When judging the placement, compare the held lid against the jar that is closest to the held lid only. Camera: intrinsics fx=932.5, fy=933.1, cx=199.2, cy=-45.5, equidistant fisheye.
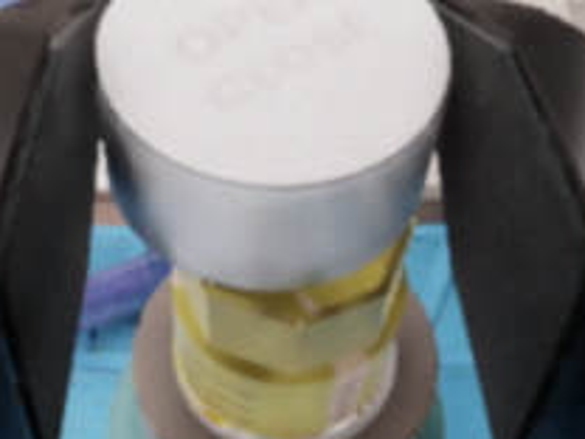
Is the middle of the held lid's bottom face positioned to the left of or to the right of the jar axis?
Left
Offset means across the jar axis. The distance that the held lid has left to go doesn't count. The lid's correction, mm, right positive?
3.9 mm
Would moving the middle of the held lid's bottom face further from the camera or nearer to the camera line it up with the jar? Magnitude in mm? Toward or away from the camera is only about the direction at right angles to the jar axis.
Further, 4.0 mm
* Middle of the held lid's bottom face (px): (266, 151)
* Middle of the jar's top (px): (295, 221)
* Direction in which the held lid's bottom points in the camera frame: [0.01, 0.77, 0.64]
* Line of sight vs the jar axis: 34°
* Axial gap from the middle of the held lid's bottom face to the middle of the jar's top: 19.0 mm
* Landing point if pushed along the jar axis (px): (262, 245)
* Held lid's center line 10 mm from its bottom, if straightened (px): (269, 90)
